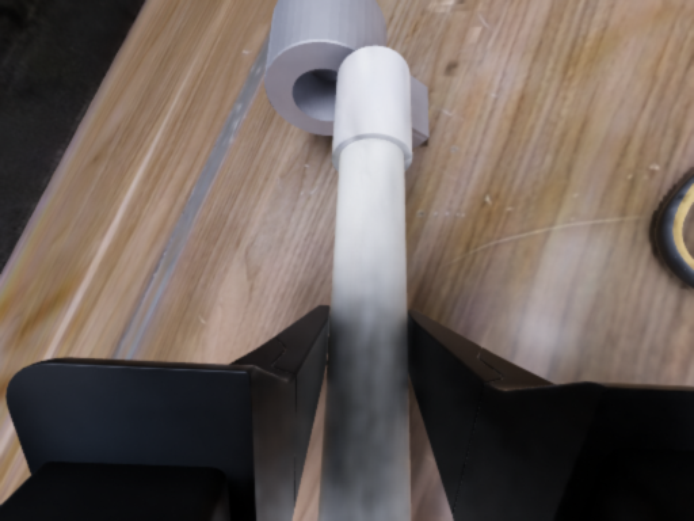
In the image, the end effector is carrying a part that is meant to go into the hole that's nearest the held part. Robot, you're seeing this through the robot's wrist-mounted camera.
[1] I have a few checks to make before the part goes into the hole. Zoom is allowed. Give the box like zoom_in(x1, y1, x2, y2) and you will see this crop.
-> zoom_in(190, 0, 600, 410)
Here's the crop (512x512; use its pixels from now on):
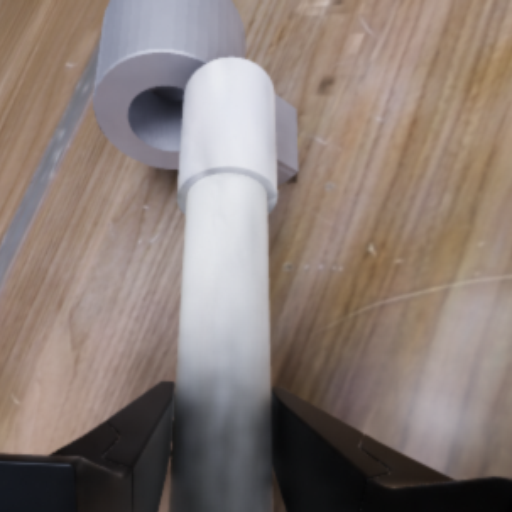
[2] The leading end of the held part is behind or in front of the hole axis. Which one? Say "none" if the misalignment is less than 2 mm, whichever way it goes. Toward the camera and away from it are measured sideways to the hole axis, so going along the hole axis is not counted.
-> in front
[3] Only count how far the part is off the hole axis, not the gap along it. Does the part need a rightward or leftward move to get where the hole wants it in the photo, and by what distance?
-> Leftward, 23 mm
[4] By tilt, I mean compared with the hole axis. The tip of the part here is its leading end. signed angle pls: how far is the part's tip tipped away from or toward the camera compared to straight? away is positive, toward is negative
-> +4°
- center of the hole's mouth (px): (170, 122)
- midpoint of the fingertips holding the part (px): (217, 401)
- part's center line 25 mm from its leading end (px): (227, 155)
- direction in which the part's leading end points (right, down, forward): [0.04, -0.95, 0.31]
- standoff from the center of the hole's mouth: 0.4 cm
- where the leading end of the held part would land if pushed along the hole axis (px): (228, 93)
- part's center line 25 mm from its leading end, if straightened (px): (227, 159)
